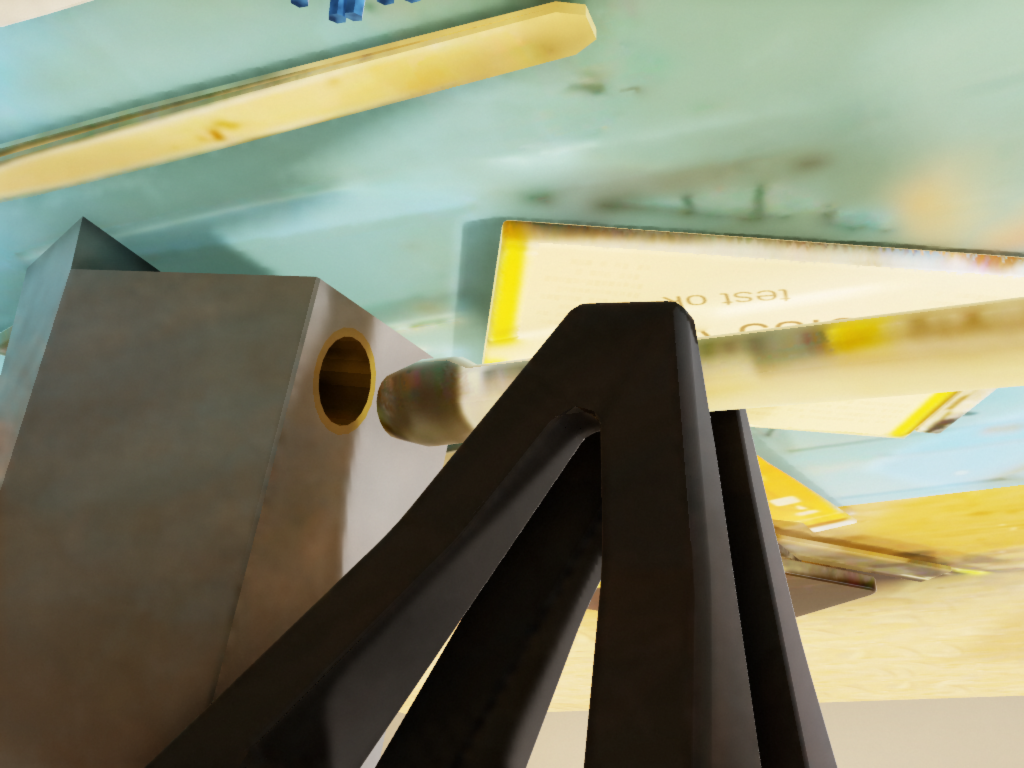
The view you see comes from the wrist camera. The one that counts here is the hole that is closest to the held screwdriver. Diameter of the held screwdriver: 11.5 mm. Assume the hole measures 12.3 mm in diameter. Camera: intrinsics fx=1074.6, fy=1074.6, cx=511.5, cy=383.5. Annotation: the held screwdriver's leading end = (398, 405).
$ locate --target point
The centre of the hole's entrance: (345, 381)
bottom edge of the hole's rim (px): (341, 426)
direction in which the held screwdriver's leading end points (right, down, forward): [-0.82, 0.09, 0.56]
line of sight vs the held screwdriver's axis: 50 deg
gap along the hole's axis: 8.9 mm
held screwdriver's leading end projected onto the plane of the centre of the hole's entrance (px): (343, 400)
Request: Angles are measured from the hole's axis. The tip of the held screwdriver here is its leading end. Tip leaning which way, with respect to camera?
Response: Away from the camera.
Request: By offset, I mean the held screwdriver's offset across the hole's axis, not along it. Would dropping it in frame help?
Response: No
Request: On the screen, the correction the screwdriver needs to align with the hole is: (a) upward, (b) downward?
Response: (a) upward
